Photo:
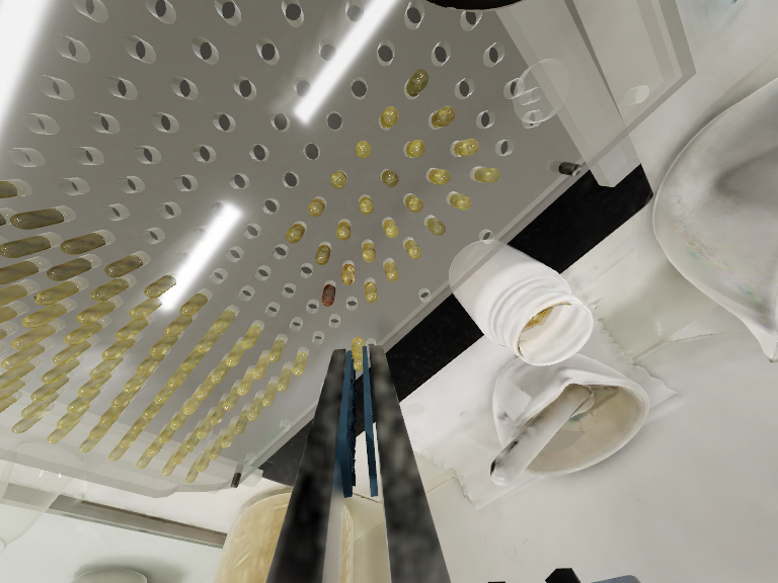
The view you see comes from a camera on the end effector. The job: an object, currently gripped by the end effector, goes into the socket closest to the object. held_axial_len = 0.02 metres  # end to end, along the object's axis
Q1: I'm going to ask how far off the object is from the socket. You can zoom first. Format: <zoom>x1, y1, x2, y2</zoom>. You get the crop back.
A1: <zoom>290, 260, 400, 370</zoom>
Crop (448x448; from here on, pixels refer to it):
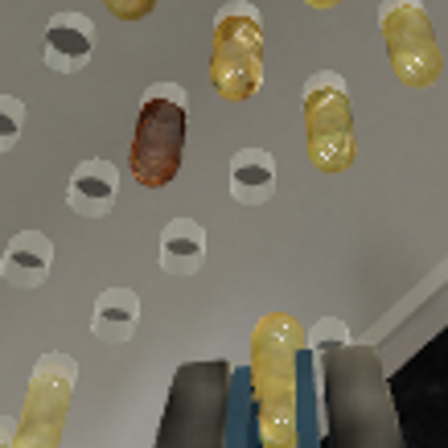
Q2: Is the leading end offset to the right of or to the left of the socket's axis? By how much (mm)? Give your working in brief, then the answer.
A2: Leading end at [277, 322], socket at [252, 185]
Gap along the axis ≈ 26.1 mm
Pushed straight in, it lands at [275, 206]
Its miss has a component of 23.1 px right
Scale that way ≈ 7.27 px/mm
Offset = 23.1 / 7.27 = 3.2 mm
Answer: right, 3.2 mm
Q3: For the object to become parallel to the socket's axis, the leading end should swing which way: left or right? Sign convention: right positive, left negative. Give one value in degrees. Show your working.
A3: Leading end at [277, 322]
10 mm back along its center line: [279, 379]
If it were straight, that would be at [278, 378]
The difference has a component of 0.9 px right
At about 9.2 px/mm, that's 0.9 / 9.2 = 0.1 mm
Its back end leans asin(0.1 / 10) = 1° that way, so its leading end points left
Answer: +1
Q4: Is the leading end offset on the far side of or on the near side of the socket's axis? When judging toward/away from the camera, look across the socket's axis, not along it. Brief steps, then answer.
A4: Leading end at [277, 322], socket at [252, 185]
Gap along the axis ≈ 26.1 mm
Pushed straight in, it lands at [275, 206]
Its miss has a component of 21.5 px to the far side
Scale that way ≈ 6.22 px/mm
Offset = 21.5 / 6.22 = 3.5 mm
Answer: far side
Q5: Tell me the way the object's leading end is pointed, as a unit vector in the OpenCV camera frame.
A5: [-0.13, -0.46, 0.88]
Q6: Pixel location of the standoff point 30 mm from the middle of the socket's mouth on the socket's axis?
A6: [249, 319]
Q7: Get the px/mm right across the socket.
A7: 7.3
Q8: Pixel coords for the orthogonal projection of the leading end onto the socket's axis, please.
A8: [250, 298]
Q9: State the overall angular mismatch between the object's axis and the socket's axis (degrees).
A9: 1 degree
